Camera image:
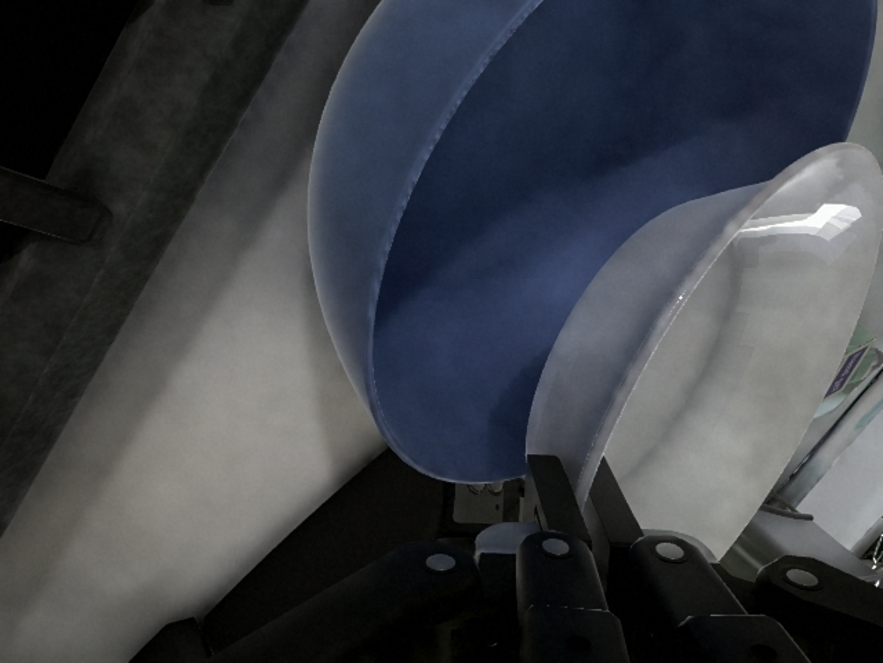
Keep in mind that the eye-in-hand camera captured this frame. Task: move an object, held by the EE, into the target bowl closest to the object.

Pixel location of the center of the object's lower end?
(631, 360)
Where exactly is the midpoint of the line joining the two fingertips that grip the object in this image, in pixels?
(561, 499)
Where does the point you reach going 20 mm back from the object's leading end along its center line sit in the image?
(695, 394)
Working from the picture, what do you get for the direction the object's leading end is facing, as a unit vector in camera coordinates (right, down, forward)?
[-0.68, -0.42, 0.60]
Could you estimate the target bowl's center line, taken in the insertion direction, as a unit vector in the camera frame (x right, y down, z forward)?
[-0.58, -0.56, 0.59]
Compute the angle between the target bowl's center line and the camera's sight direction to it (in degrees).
61
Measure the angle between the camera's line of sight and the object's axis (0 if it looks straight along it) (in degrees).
66
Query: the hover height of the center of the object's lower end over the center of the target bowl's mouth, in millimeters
11.7
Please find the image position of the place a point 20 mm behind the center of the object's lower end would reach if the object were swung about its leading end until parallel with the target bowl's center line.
(687, 405)
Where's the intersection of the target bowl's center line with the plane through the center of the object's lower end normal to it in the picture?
(678, 260)
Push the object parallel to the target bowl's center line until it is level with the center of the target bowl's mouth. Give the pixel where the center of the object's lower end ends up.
(601, 335)
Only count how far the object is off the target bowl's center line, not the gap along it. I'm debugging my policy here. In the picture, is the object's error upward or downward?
Downward
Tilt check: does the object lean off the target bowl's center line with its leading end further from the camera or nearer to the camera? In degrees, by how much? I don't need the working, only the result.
1 degree nearer
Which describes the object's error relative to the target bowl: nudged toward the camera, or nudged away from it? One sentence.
It's nudged away from the camera.
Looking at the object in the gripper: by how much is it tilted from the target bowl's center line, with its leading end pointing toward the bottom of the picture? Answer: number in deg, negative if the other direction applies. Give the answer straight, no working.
10
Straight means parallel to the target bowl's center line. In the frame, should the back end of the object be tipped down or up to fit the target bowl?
down
